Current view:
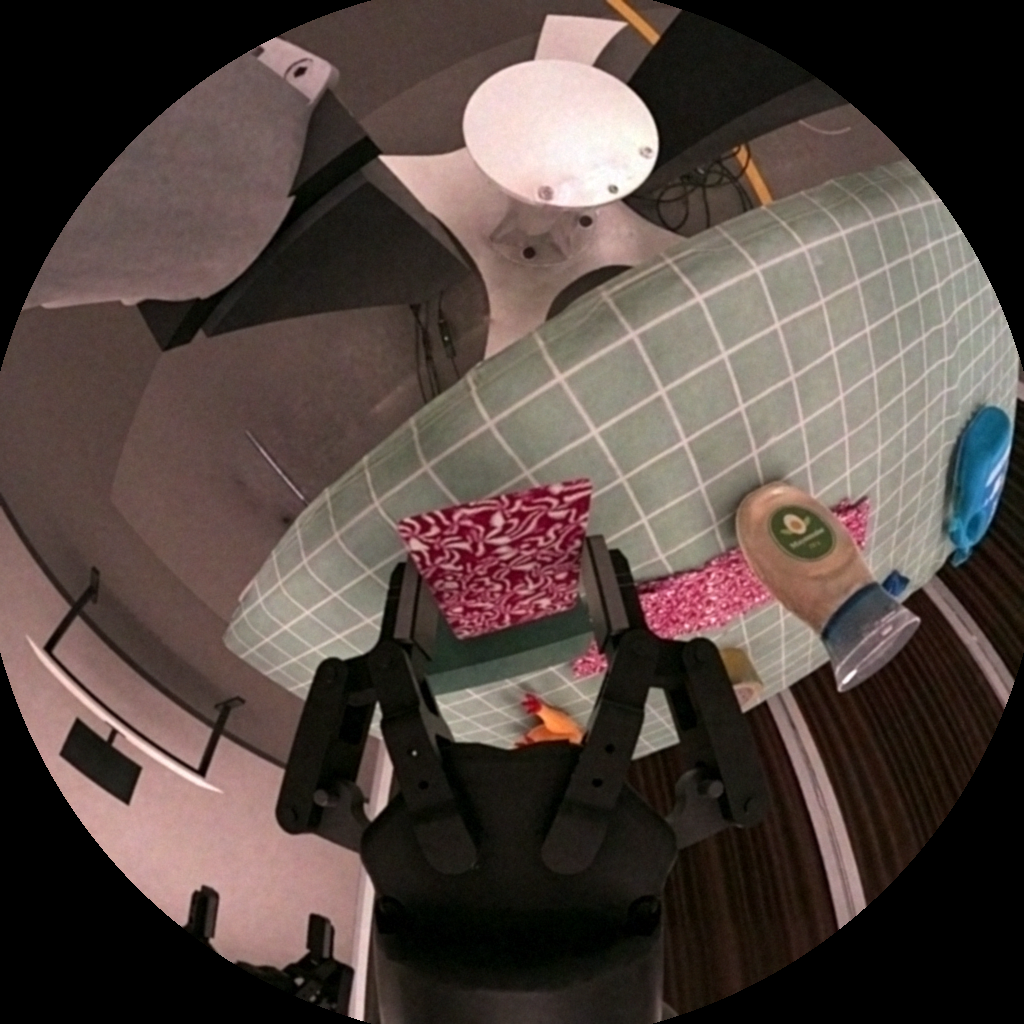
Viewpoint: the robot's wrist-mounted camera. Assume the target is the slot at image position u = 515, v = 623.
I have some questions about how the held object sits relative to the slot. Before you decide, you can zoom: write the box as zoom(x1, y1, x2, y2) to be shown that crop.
zoom(330, 410, 660, 740)
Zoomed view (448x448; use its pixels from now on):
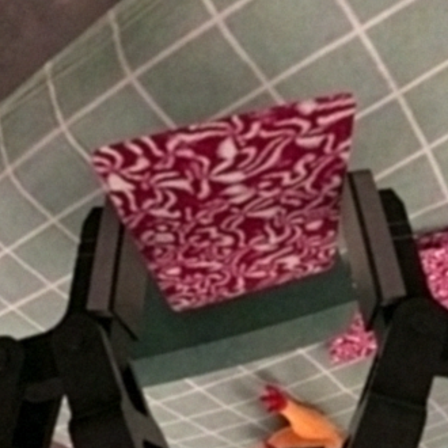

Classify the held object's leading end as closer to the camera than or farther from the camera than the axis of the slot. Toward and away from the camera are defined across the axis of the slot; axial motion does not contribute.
closer

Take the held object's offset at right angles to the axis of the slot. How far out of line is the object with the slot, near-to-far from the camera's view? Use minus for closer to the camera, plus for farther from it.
-16.3 mm

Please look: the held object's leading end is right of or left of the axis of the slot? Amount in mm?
0.7 mm right

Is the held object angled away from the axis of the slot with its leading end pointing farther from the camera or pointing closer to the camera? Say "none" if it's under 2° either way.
none

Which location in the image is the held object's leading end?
[254, 290]

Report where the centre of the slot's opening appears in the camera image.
[252, 289]

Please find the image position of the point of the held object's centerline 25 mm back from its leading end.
[248, 258]

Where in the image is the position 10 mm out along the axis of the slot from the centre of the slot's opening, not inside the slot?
[250, 279]

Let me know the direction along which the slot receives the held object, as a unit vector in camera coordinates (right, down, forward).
[0.07, 0.67, 0.74]

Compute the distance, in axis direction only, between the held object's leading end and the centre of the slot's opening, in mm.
34.6

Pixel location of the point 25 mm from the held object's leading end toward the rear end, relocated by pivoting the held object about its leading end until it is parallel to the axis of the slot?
[249, 256]

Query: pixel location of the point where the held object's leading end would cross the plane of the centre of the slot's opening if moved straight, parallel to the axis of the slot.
[259, 325]

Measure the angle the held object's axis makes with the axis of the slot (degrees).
2
